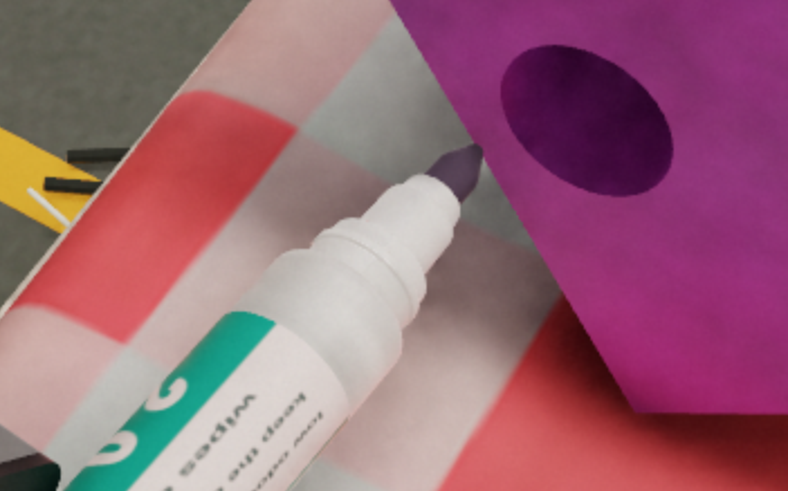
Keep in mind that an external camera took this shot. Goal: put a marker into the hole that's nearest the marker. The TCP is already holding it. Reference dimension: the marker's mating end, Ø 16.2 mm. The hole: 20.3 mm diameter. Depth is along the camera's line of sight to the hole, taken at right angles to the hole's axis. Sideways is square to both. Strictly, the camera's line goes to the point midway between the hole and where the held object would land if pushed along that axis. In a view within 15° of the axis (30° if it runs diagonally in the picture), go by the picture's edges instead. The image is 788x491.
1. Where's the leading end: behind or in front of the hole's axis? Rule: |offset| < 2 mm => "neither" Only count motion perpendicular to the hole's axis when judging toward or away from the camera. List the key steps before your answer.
Leading end at (478, 148), hole at (585, 122)
Gap along the axis ≈ 3.1 mm
Pushed straight in, it lands at (491, 130)
Its miss has a component of 61.9 px away from the viewer
Scale that way ≈ 5.97 px/mm
Offset = 61.9 / 5.97 = 10.4 mm
Answer: Behind
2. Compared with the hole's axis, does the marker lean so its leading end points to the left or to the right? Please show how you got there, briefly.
Leading end at (478, 148)
50 mm back along its center line: (196, 470)
If it were straight, that would be at (226, 477)
The difference has a component of 28.9 px to the left
At about 10.48 px/mm, that's 28.9 / 10.48 = 2.8 mm
Its back end leans asin(2.8 / 50) = 3° that way, so its leading end points to the right
Answer: Right
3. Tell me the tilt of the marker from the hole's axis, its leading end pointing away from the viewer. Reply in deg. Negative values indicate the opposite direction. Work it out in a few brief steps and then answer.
If it were straight, the marker would be seen about 52° from end-on
It's seen about 55° from end-on
Its back end leans 55 - 52 = 3° away from the viewer, so its leading end points toward the viewer
Answer: -3
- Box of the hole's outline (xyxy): [500, 45, 673, 196]
